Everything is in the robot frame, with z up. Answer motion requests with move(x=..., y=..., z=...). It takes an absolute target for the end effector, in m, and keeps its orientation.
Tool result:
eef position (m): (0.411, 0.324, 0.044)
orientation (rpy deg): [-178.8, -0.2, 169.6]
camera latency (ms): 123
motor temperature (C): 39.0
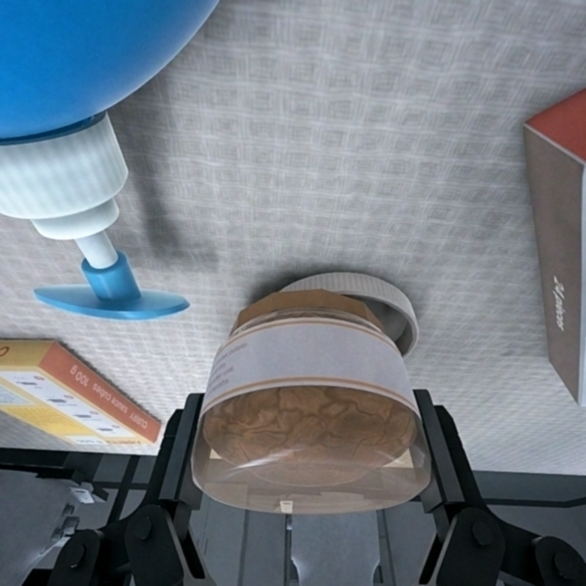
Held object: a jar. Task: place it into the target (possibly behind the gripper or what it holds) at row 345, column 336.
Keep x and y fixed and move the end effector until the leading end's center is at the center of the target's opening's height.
move(x=0.411, y=0.324, z=0.039)
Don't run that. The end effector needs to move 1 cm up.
move(x=0.411, y=0.324, z=0.054)
